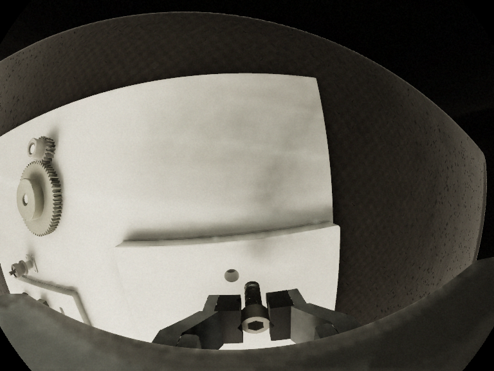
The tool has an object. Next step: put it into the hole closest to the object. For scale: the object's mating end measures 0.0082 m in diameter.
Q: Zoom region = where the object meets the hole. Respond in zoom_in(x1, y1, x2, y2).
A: zoom_in(200, 250, 300, 350)
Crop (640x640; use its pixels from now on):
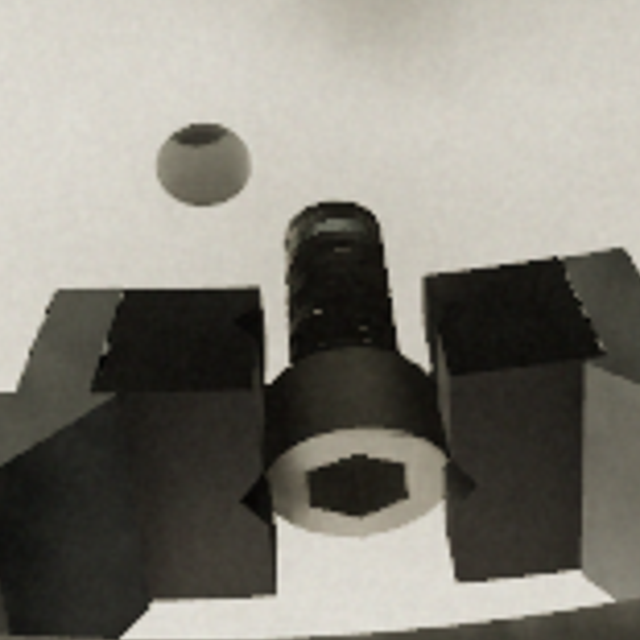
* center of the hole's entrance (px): (204, 165)
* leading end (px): (331, 232)
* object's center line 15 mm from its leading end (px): (344, 354)
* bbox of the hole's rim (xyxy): [156, 124, 251, 206]
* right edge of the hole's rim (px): (250, 156)
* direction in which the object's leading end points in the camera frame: [-0.04, -0.18, 0.98]
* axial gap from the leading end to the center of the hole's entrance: 1.62 cm
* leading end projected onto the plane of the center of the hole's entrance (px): (305, 152)
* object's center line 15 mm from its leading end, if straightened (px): (363, 326)

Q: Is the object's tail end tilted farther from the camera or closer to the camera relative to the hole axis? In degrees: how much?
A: 9 degrees farther

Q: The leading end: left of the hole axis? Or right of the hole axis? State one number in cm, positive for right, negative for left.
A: +0.97

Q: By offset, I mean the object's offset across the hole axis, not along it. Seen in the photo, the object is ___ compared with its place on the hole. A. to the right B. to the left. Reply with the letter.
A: A

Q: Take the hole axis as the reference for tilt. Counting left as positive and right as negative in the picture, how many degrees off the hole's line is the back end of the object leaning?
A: 7°
